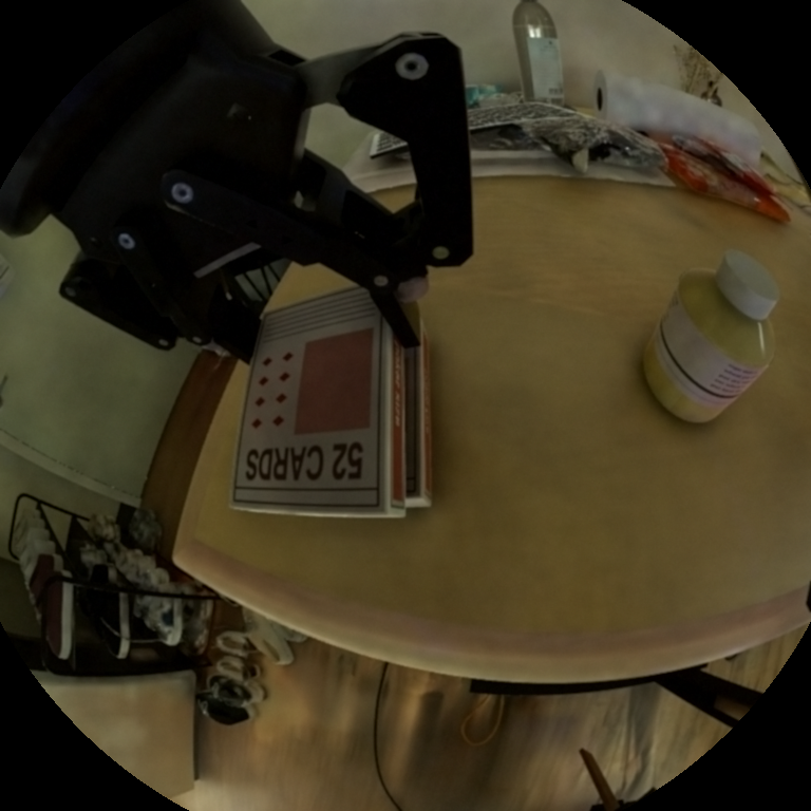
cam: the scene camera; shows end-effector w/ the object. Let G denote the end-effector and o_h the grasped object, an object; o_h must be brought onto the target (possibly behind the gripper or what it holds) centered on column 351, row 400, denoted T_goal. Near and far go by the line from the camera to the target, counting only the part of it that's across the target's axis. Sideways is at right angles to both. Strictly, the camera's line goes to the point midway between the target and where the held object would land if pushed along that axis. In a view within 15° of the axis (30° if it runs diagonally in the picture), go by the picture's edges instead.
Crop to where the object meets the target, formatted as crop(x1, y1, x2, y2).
crop(200, 240, 600, 640)
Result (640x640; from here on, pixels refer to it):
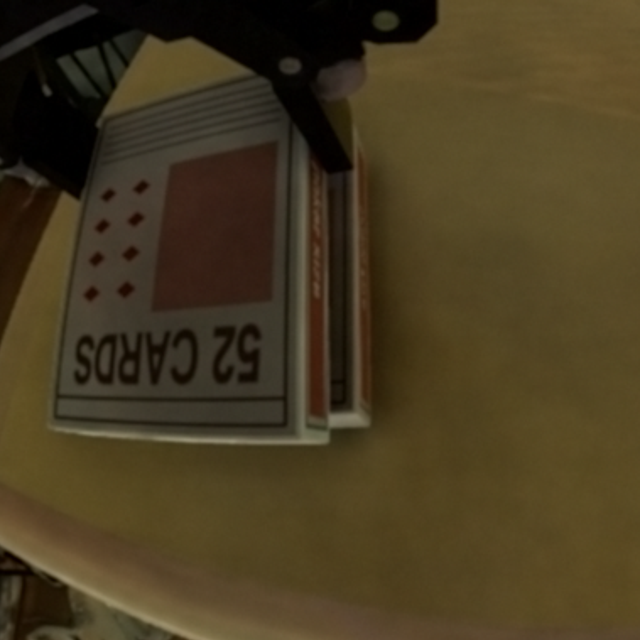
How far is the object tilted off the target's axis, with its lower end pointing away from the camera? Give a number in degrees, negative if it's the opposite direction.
+4
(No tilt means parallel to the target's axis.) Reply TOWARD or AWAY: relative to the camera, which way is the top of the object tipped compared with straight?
TOWARD
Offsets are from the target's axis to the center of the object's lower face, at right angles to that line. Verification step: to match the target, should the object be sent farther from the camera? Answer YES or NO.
YES
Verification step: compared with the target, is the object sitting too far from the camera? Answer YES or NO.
NO
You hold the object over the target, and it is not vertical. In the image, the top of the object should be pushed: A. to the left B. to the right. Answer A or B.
B
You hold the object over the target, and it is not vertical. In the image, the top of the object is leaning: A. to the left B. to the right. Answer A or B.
A
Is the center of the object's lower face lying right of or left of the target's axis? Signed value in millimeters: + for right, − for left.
-8.5
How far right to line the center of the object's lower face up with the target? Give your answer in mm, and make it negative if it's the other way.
+8.5
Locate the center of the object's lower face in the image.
(206, 263)
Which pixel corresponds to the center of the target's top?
(243, 257)
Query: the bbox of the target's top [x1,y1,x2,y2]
[123, 121, 359, 415]
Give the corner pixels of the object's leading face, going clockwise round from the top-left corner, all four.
(133, 146), (326, 100), (330, 443), (94, 435)
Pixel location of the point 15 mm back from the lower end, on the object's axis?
(175, 241)
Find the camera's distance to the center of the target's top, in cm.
14.4 cm
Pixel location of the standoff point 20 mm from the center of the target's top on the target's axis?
(212, 220)
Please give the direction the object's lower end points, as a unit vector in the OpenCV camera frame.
[0.28, 0.35, 0.89]
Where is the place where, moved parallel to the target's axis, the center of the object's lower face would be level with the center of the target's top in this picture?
(227, 285)
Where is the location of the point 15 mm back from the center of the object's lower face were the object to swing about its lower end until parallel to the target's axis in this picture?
(178, 234)
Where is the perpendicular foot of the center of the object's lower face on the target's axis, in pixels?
(224, 234)
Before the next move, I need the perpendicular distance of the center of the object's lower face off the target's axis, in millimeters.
9.1 mm
